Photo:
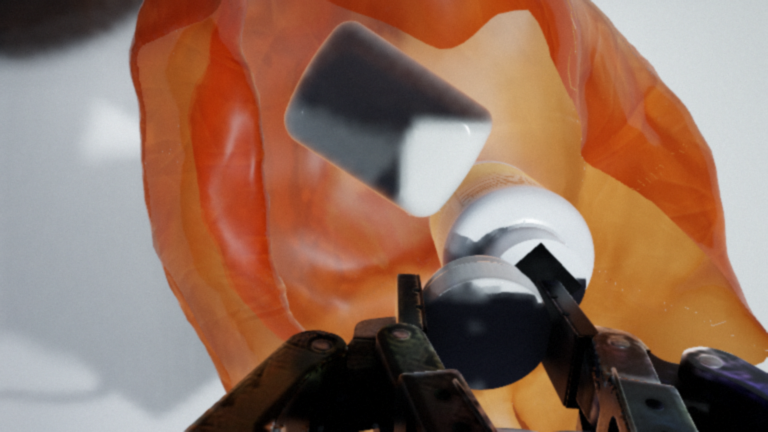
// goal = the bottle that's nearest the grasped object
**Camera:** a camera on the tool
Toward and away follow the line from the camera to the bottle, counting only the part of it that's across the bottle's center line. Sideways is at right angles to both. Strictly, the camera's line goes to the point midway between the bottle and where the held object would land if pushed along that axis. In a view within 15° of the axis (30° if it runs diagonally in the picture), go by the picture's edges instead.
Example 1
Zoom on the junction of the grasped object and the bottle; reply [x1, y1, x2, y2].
[340, 82, 690, 432]
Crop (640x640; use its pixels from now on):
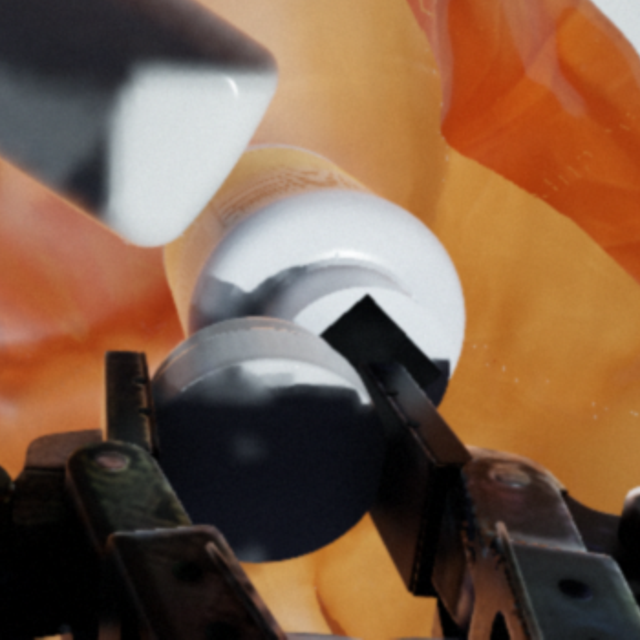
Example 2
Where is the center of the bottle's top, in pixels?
(360, 372)
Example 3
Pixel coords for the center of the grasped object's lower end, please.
(248, 409)
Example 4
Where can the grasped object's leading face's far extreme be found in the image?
(293, 482)
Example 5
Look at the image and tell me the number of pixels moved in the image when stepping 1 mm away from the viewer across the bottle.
5.2
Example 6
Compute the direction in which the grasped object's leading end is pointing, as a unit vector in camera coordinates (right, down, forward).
[0.01, -0.40, 0.92]
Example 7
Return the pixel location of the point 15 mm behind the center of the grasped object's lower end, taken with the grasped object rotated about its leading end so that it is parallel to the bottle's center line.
(264, 448)
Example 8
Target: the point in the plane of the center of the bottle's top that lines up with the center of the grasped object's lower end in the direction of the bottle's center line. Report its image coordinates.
(244, 399)
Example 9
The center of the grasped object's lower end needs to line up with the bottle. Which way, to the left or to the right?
Right
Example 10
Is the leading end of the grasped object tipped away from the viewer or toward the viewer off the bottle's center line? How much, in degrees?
Toward, 7°
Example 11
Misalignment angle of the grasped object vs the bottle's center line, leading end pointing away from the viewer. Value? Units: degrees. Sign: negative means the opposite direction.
-7
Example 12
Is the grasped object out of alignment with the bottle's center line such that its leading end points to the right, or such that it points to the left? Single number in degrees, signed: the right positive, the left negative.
5
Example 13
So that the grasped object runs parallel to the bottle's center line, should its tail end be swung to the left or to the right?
Right
